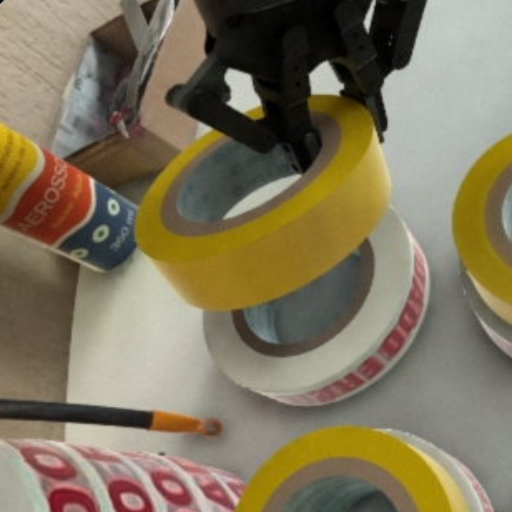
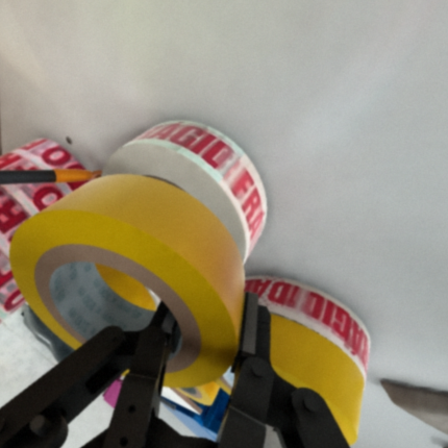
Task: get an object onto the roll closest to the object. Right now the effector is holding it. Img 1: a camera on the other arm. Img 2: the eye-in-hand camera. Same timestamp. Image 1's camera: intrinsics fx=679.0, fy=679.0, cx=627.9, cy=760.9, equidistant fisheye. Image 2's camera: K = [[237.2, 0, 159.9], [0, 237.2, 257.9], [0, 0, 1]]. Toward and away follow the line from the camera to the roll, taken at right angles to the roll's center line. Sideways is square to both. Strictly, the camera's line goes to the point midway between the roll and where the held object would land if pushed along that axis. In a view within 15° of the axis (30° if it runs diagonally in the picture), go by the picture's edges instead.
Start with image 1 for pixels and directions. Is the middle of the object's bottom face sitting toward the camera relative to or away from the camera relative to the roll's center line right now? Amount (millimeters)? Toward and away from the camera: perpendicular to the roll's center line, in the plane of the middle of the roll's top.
10 mm away
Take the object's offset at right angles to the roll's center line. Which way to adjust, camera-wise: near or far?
Near.
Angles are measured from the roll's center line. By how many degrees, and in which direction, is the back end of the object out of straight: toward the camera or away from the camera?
11.4°, away from the camera
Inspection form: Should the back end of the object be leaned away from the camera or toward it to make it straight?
The back end should be leaned 11.4° toward the camera.
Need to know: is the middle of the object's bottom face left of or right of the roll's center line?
Right
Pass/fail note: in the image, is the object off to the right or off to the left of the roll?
Off to the right
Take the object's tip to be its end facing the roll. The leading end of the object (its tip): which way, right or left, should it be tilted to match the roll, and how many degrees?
Right, 13.9°
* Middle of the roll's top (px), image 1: (299, 283)
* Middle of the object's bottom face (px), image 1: (275, 220)
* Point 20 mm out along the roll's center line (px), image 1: (285, 272)
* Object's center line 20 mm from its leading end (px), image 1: (262, 196)
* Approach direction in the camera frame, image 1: [-0.02, -0.29, 0.96]
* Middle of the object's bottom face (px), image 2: (143, 270)
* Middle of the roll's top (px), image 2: (163, 229)
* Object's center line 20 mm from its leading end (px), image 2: (130, 291)
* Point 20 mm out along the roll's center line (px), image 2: (149, 243)
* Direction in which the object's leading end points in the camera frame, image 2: [0.35, -0.59, 0.73]
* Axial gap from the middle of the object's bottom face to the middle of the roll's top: 50 mm
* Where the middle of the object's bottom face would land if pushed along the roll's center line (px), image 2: (182, 227)
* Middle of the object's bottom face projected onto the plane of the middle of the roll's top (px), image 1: (311, 253)
